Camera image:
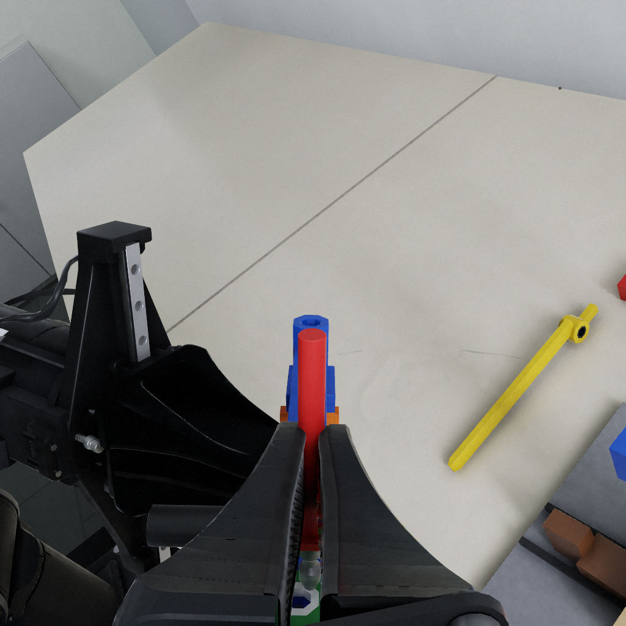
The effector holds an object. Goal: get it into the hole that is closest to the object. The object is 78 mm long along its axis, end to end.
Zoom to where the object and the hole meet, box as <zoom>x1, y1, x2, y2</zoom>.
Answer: <zoom>240, 500, 360, 620</zoom>
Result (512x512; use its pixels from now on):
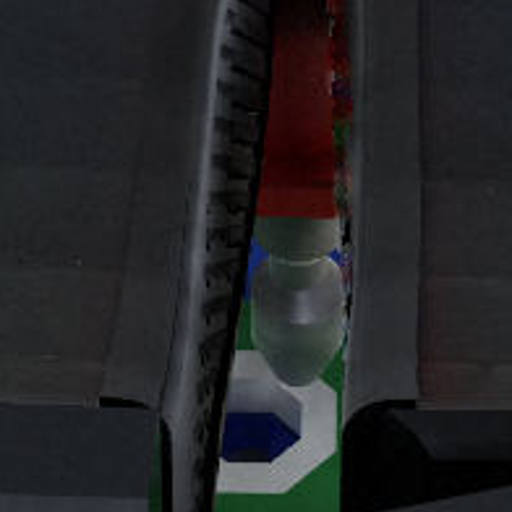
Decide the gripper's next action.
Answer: Move the object 3.0 mm to the left and 1.7 mm nearer to the camera. Then guide it straight in.
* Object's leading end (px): (297, 369)
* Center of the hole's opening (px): (250, 421)
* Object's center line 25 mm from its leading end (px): (300, 71)
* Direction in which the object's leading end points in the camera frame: [-0.01, 0.90, 0.43]
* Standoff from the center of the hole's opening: 2.7 mm
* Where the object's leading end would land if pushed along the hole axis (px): (296, 400)
